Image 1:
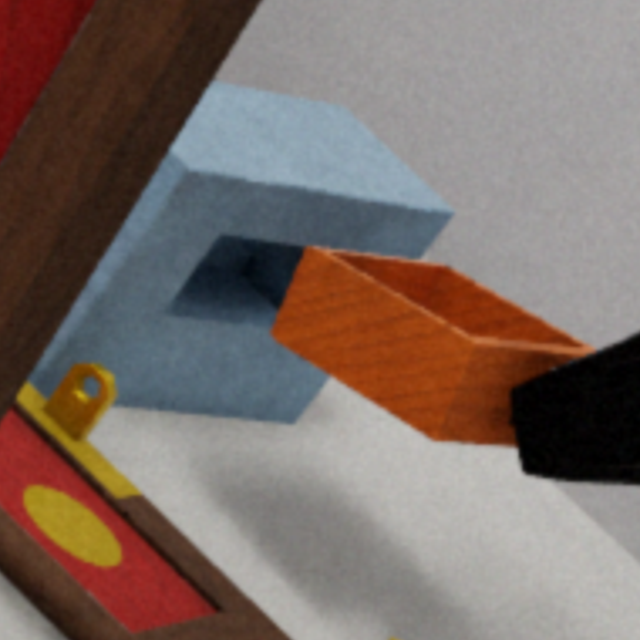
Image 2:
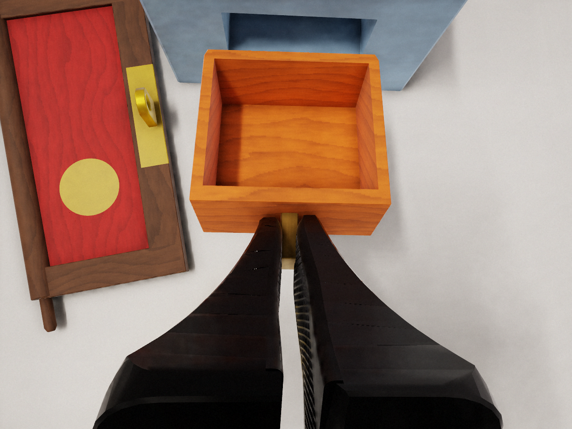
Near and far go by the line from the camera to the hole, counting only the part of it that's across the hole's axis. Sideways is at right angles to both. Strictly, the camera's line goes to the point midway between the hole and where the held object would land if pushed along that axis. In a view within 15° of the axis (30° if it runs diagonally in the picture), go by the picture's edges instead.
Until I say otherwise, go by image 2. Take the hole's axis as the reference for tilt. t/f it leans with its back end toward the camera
true
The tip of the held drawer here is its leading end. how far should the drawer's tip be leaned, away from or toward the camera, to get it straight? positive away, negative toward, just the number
-14.1°
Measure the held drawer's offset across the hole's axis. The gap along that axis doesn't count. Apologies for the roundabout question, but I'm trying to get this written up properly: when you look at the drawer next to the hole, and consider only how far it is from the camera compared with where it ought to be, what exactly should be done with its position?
Move it farther from the camera
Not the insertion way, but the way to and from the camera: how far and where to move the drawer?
17.4 mm farther from the camera
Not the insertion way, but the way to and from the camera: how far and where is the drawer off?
17.4 mm too close to the camera
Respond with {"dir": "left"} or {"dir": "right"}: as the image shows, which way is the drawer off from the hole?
{"dir": "left"}
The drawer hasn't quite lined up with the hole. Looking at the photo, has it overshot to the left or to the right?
It has overshot to the left.
